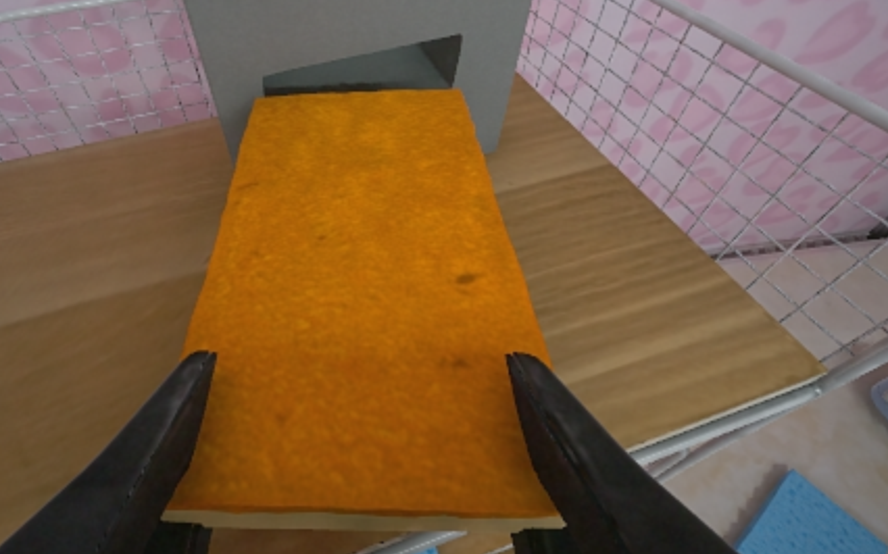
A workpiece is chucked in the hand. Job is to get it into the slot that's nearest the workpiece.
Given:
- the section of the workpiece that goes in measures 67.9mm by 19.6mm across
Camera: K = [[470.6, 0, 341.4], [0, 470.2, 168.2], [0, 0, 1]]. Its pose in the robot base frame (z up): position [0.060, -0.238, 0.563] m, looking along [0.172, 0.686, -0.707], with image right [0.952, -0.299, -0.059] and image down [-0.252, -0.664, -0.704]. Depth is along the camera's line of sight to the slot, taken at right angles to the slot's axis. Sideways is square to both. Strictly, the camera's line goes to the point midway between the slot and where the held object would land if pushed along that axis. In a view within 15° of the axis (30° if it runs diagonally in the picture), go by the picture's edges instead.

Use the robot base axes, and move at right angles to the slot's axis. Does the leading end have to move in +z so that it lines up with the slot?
Yes
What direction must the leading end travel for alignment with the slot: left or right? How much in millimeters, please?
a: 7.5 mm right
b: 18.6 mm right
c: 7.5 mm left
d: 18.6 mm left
a
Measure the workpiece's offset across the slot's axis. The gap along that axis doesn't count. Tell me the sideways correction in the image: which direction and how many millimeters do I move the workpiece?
Right, 7.5 mm
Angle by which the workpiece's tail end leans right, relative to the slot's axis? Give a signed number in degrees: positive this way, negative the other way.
-14
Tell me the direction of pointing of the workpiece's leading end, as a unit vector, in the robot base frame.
[0.31, 0.95, -0.07]
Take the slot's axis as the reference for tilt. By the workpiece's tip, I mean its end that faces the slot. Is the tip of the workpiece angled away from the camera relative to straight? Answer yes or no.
yes
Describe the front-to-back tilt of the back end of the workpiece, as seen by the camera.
Leaning toward the camera
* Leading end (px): (356, 112)
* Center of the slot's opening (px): (365, 82)
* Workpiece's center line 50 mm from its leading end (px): (357, 222)
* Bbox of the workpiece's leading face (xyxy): [261, 86, 457, 133]
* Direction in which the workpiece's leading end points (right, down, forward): [0.02, -0.66, 0.75]
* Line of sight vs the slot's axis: 38°
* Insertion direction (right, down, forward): [-0.27, -0.67, 0.69]
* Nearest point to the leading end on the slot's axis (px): (376, 101)
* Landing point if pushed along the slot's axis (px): (347, 92)
